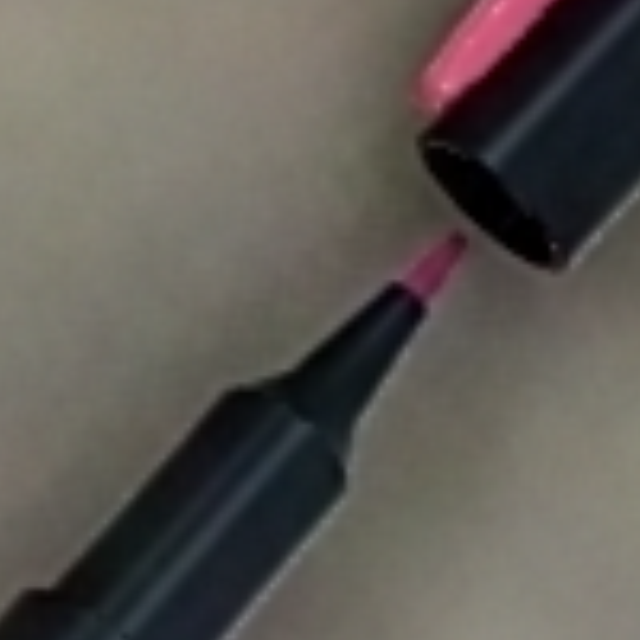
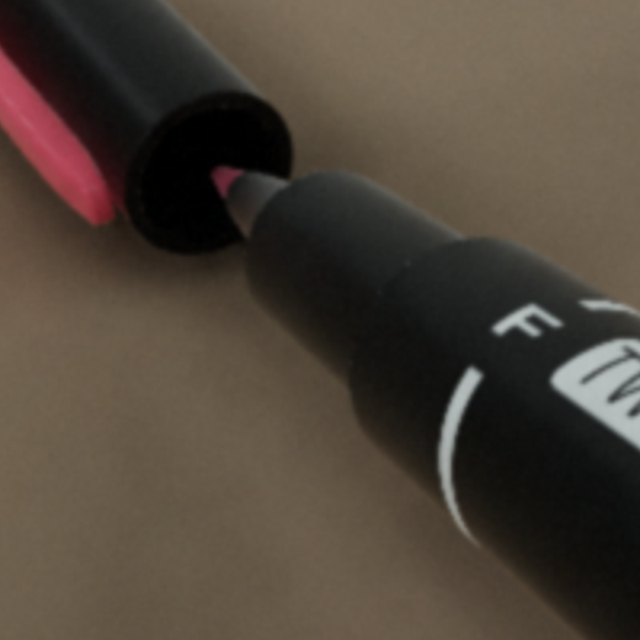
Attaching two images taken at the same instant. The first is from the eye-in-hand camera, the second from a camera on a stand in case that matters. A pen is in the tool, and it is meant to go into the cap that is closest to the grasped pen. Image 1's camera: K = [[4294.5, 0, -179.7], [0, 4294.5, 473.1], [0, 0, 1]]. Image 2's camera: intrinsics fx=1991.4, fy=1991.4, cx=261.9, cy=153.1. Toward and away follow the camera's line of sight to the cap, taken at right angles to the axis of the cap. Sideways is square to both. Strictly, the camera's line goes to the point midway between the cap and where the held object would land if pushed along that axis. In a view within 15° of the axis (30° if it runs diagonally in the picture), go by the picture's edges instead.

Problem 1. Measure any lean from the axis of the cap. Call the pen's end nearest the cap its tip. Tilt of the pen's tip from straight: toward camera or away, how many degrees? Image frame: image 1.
Away, 14°

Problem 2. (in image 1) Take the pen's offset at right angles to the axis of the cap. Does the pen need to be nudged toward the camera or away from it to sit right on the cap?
Away from it

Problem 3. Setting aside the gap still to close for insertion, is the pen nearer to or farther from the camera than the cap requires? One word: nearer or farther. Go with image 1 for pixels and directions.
nearer

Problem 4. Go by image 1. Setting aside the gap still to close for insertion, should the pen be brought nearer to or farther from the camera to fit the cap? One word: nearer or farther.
farther

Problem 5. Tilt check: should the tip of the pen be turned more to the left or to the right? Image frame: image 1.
right
